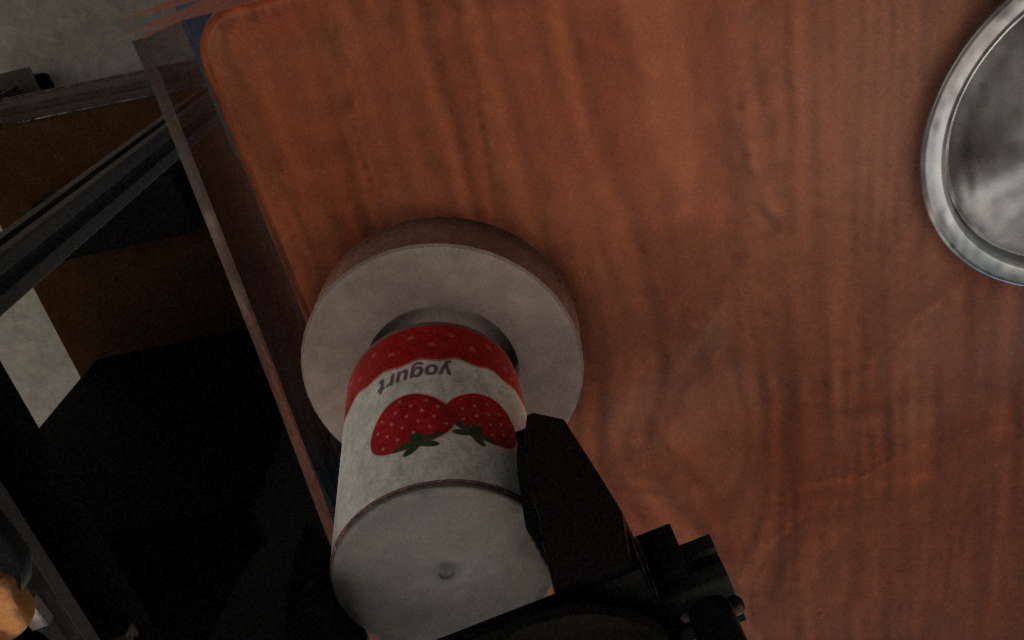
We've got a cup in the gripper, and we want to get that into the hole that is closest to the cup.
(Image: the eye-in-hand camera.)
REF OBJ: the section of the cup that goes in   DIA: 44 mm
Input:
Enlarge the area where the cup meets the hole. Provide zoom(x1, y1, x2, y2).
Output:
zoom(260, 120, 780, 640)
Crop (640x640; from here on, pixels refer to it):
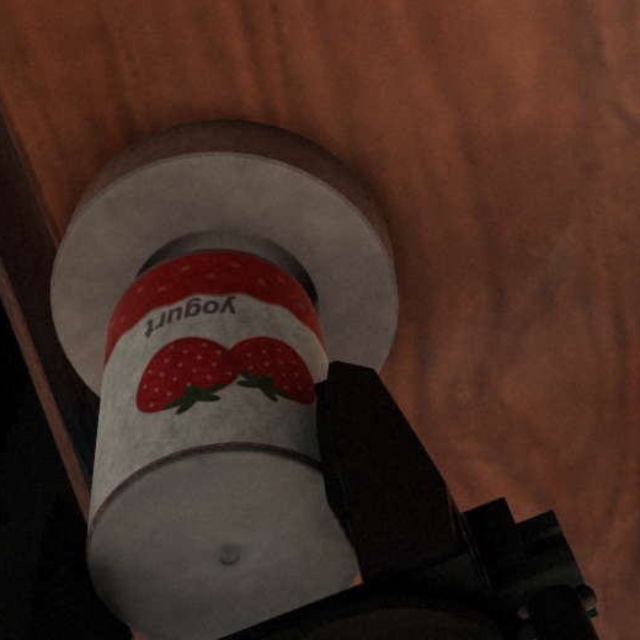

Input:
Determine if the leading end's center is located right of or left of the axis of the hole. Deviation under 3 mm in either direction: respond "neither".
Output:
neither

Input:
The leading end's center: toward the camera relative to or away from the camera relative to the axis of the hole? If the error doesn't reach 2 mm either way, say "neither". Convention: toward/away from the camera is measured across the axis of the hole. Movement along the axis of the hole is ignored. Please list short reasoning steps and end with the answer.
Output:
Leading end at (214, 336), hole at (224, 312)
Gap along the axis ≈ 28.6 mm
Pushed straight in, it lands at (224, 267)
Its miss has a component of 44.4 px toward the camera
Scale that way ≈ 3.61 px/mm
Offset = 44.4 / 3.61 = 12.3 mm
Final answer: Toward

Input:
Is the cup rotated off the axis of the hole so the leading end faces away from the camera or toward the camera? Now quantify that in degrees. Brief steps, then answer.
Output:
Leading end at (214, 336)
50 mm back along its center line: (226, 511)
If it were straight, that would be at (189, 506)
The difference has a component of 2.2 px away from the camera
At about 4.52 px/mm, that's 2.2 / 4.52 = 0.5 mm
Its tail end leans asin(0.5 / 50) = 1° that way, so its leading end points toward the camera
Final answer: Toward, 1 deg

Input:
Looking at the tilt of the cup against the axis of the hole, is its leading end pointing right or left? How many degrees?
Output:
Left, 7 deg

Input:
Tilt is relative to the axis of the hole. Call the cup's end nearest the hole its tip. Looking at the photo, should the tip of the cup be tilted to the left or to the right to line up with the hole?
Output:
To the right.

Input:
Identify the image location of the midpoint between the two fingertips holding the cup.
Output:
(221, 482)

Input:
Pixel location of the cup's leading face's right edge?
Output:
(316, 342)

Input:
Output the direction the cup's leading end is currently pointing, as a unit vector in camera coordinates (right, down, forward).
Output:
[-0.12, -0.51, 0.85]

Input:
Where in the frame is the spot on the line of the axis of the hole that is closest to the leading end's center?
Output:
(214, 384)
